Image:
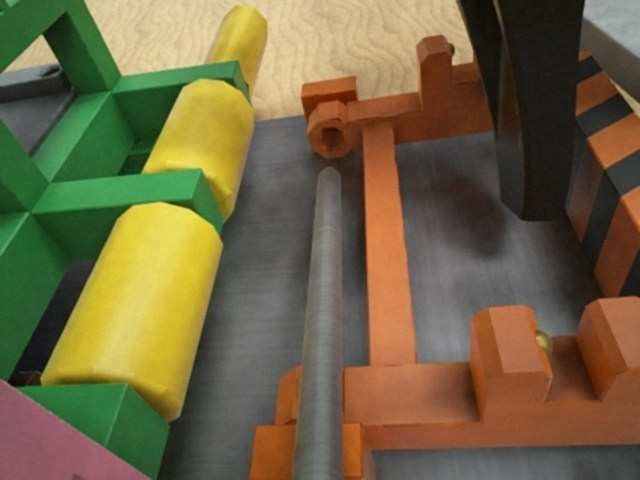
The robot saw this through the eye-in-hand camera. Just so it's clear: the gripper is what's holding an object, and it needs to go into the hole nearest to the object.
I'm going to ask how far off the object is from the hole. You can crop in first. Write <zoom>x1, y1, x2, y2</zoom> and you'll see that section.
<zoom>260, 80, 420, 240</zoom>
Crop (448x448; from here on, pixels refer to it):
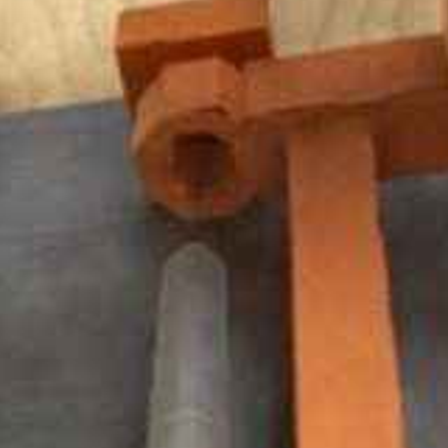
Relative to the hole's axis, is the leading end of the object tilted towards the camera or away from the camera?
Away
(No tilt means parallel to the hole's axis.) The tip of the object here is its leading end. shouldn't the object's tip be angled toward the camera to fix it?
yes
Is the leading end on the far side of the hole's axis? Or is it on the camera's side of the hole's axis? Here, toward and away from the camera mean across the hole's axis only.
Far side
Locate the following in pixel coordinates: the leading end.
[195, 253]
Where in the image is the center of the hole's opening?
[200, 166]
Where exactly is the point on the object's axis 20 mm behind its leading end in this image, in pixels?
[191, 352]
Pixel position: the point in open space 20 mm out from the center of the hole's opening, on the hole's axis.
[194, 297]
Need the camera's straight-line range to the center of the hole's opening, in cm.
13.3 cm
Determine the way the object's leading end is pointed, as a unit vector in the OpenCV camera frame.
[0.03, -0.54, 0.84]
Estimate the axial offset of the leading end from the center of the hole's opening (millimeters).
9.4
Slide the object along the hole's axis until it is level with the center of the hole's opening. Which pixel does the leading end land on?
[198, 195]
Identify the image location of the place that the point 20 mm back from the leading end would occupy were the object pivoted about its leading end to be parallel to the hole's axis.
[188, 399]
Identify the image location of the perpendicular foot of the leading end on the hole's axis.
[198, 224]
